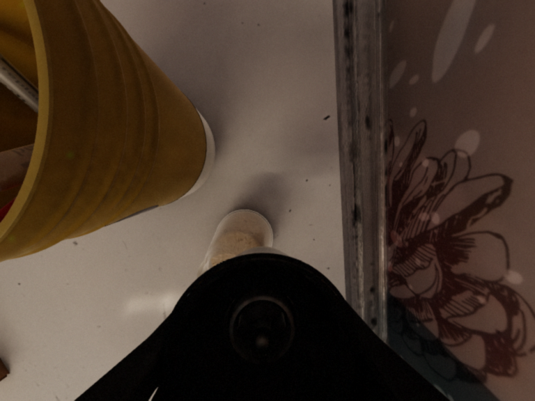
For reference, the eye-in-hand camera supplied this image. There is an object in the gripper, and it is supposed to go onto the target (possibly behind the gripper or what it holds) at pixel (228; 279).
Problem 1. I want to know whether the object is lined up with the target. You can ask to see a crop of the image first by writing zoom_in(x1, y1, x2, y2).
zoom_in(140, 171, 370, 401)
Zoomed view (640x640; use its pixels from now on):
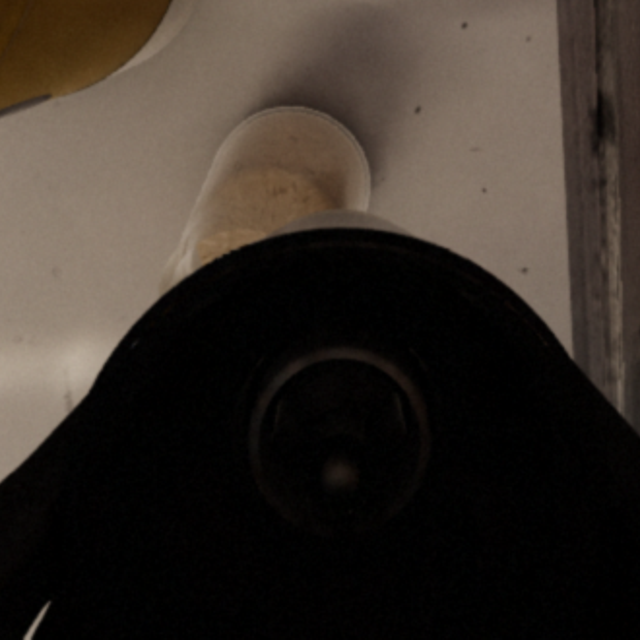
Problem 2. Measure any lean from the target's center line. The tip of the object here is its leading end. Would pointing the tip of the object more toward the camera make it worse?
No
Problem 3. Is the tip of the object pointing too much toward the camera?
No
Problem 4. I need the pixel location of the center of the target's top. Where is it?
(245, 301)
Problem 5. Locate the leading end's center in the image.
(339, 316)
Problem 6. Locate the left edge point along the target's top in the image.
(158, 283)
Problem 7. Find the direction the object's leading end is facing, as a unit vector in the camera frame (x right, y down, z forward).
[-0.03, 0.06, 1.00]
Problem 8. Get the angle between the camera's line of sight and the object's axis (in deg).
22°
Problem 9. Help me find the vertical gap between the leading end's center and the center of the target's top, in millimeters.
5.2 mm
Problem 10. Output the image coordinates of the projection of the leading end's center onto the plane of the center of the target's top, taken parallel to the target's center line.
(340, 303)
